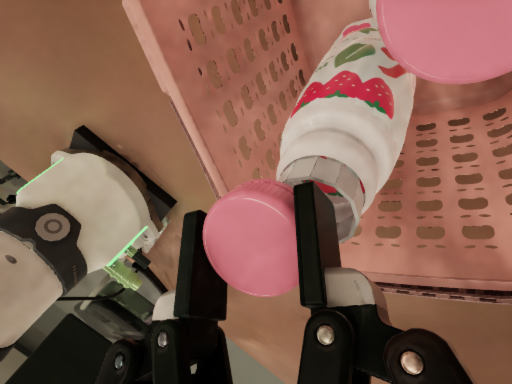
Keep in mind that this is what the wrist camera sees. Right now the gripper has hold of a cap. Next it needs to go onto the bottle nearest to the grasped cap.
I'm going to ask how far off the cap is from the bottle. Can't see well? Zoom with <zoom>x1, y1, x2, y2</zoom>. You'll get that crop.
<zoom>160, 40, 450, 330</zoom>
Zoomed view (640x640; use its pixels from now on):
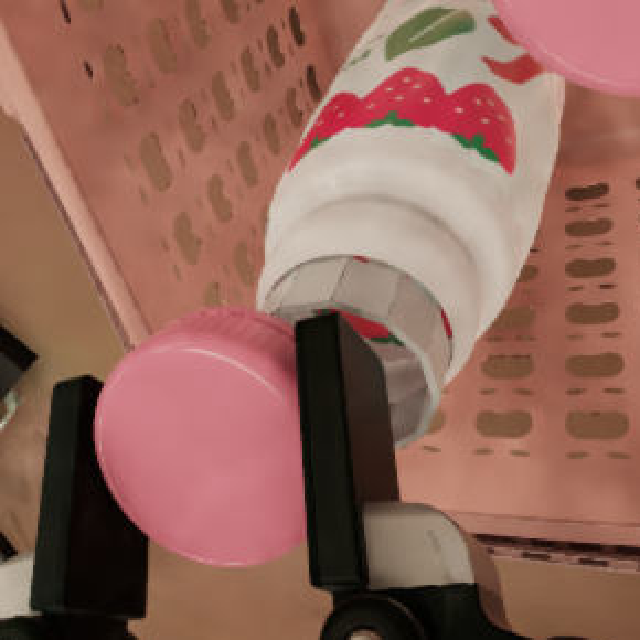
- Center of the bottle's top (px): (334, 384)
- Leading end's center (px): (236, 418)
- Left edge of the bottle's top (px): (243, 342)
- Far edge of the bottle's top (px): (303, 445)
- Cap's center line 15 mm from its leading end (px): (204, 456)
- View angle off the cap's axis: 31°
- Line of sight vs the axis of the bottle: 43°
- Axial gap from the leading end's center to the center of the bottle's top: 8.6 mm
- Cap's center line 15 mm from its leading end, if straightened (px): (203, 481)
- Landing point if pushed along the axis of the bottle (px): (253, 386)

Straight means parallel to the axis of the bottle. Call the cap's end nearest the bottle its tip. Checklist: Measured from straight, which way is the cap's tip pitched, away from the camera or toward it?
The tip is pitched 18° away from the camera.

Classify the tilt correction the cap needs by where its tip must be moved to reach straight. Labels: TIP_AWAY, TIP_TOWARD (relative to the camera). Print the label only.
TIP_TOWARD

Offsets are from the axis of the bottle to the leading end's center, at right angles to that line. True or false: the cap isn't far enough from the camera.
False

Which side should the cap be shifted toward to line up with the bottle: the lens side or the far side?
the lens side

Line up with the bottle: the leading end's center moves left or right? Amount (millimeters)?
Right, 12.7 mm

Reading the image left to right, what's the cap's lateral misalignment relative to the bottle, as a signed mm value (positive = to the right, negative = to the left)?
-12.7 mm
